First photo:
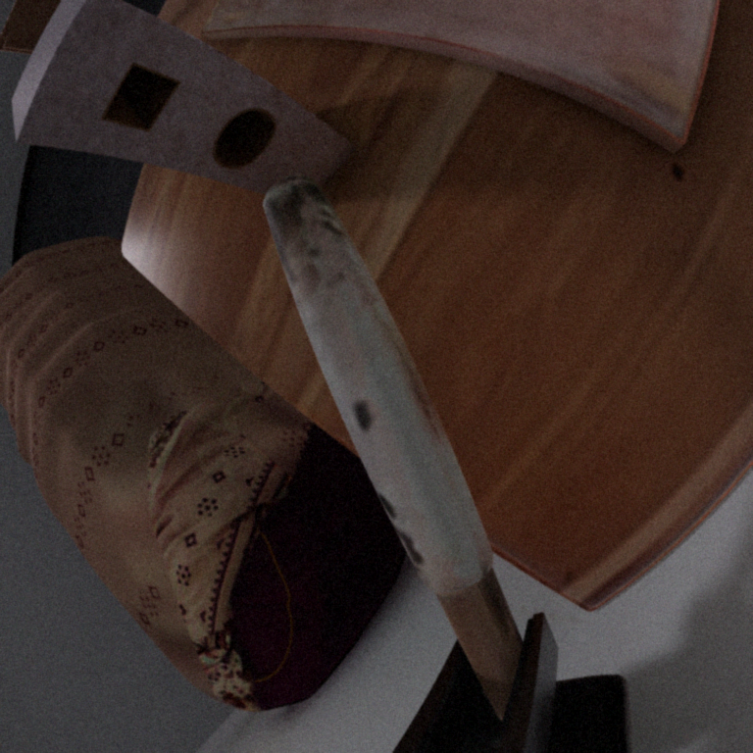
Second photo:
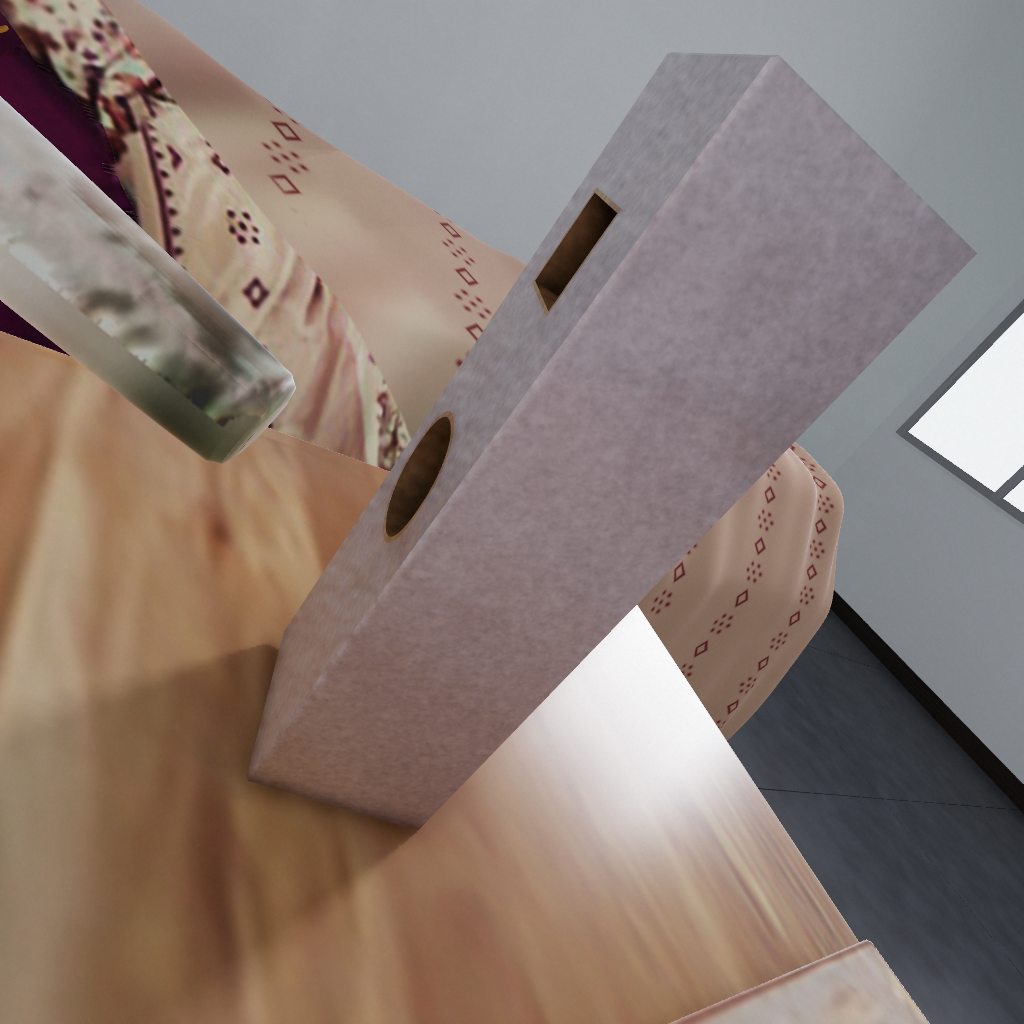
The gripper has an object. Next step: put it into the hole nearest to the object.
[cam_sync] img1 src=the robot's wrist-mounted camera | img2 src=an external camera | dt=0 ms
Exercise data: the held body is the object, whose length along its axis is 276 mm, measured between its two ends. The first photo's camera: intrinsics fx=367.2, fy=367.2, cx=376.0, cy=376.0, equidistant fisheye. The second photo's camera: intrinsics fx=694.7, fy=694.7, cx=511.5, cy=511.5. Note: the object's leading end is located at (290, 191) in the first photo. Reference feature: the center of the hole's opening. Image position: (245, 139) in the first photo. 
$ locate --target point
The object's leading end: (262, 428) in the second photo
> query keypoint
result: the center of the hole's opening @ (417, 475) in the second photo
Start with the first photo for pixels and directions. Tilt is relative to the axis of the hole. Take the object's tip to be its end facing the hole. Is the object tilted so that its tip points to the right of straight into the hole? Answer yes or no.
yes
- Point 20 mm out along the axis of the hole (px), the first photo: (271, 163)

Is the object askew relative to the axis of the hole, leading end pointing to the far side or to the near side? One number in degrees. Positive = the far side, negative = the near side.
7.1

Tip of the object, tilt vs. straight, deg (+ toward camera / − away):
-7.1°
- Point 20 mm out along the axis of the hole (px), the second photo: (325, 428)

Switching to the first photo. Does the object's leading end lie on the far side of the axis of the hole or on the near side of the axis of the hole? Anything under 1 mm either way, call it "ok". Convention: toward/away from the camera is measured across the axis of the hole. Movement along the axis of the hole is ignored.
Far side

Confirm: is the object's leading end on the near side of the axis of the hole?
No
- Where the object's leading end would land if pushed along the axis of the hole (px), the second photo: (396, 494)
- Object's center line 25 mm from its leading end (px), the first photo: (311, 239)
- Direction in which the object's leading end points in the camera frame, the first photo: [-0.41, -0.90, 0.14]
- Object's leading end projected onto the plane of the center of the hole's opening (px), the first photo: (251, 154)

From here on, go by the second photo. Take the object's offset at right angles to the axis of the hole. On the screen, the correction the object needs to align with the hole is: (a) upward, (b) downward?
(a) upward

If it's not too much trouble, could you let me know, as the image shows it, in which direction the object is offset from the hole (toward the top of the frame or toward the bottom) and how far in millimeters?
Toward the bottom of the frame, 5.4 mm
